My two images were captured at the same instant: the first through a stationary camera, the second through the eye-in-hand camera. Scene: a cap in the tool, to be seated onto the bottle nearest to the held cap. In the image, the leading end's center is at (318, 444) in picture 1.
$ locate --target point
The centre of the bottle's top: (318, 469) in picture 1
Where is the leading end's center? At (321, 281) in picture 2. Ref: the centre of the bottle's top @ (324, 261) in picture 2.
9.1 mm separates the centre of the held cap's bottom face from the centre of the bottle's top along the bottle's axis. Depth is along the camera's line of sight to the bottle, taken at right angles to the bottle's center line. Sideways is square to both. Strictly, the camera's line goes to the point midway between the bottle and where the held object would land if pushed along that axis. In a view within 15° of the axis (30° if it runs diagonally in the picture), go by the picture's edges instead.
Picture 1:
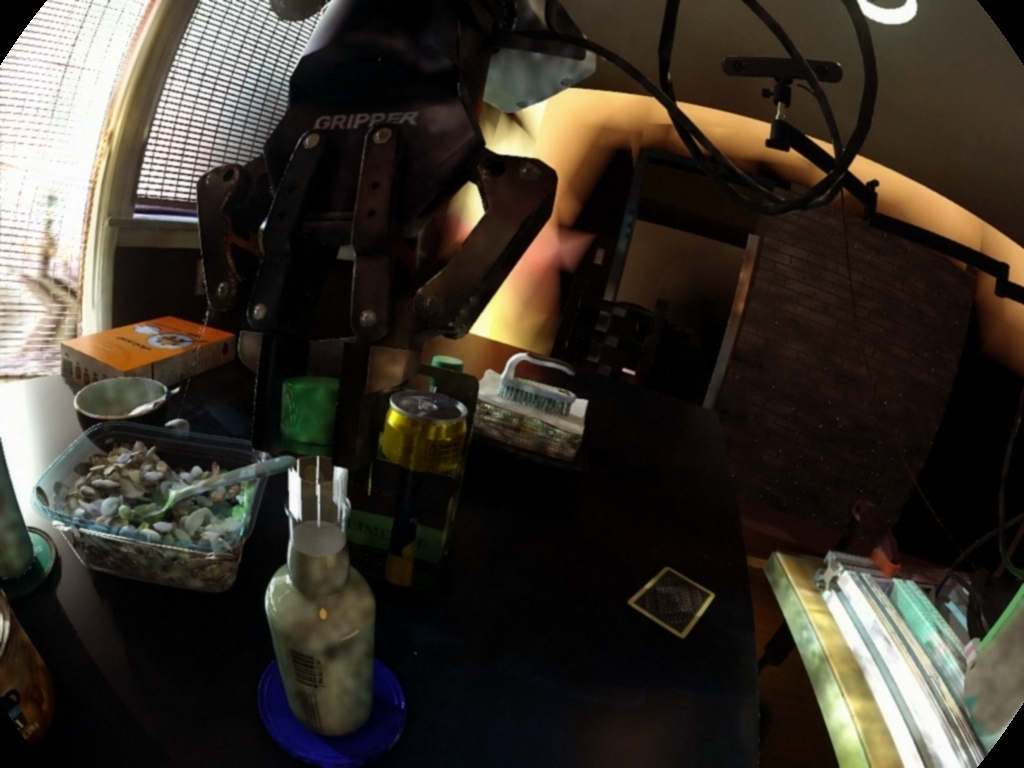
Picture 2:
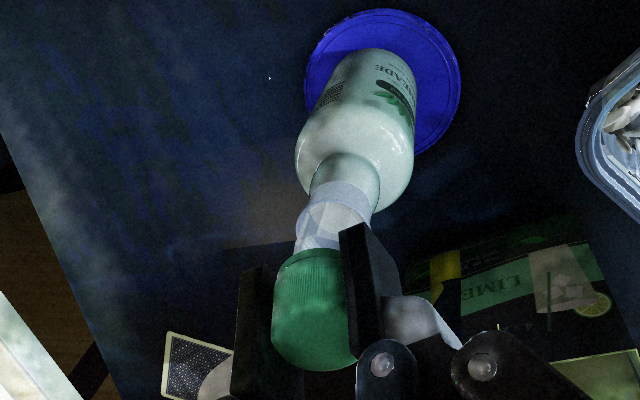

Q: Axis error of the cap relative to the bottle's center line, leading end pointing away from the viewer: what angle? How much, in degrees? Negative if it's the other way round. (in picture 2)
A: -2
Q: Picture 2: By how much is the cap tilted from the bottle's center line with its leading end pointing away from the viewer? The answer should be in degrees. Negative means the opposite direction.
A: -2
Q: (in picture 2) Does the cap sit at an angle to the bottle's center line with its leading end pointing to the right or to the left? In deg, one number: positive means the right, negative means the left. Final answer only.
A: -10
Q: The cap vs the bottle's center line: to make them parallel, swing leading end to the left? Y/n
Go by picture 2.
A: no
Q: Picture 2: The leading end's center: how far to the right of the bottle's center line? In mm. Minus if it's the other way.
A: +0.6
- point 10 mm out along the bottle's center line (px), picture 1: (319, 443)
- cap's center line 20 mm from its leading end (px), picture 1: (320, 384)
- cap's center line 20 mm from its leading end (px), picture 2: (321, 338)
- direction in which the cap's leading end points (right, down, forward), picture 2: [0.01, -0.58, 0.82]
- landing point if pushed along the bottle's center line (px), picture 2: (327, 261)
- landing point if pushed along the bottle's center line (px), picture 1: (317, 468)
